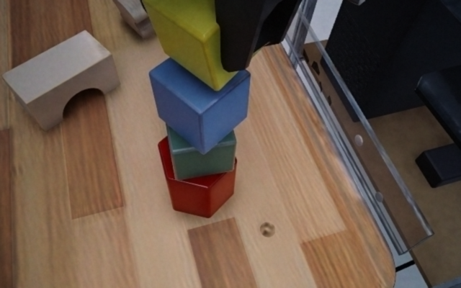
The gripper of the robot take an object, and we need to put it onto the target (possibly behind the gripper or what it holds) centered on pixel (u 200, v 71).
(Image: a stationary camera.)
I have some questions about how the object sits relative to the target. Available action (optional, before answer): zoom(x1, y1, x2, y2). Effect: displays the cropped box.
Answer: zoom(120, 0, 330, 210)
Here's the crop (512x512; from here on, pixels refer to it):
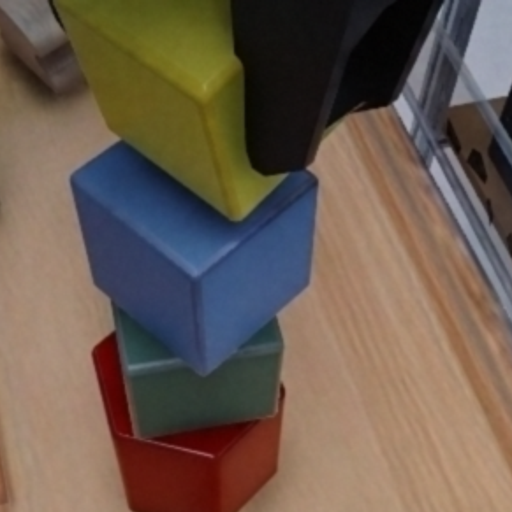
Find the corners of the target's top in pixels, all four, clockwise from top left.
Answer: [64, 173], [194, 84], [323, 176], [195, 279]
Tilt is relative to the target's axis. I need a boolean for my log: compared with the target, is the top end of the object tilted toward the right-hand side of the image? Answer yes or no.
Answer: no
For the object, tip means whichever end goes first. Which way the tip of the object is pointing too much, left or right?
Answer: It points too much to the right.
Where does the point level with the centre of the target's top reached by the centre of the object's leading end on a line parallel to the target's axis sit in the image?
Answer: [233, 150]
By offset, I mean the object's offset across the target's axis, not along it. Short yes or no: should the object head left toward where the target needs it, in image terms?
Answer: Yes
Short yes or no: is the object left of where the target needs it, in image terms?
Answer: No
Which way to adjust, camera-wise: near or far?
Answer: Near.
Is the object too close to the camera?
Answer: No.
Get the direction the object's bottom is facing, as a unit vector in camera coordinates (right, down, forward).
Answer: [0.10, 0.41, 0.91]
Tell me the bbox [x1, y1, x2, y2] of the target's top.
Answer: [64, 84, 323, 279]
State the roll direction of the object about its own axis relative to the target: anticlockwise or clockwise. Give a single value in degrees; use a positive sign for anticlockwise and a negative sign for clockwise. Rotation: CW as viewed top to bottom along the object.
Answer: 0
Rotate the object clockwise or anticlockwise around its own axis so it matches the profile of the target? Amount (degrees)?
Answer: 0 degrees
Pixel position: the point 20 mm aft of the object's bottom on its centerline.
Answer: [214, 24]
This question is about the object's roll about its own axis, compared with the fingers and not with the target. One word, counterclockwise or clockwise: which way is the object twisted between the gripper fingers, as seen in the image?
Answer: clockwise
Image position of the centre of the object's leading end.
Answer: [234, 116]
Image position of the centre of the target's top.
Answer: [195, 175]
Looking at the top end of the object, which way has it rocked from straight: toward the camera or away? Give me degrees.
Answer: Toward the camera, 7°
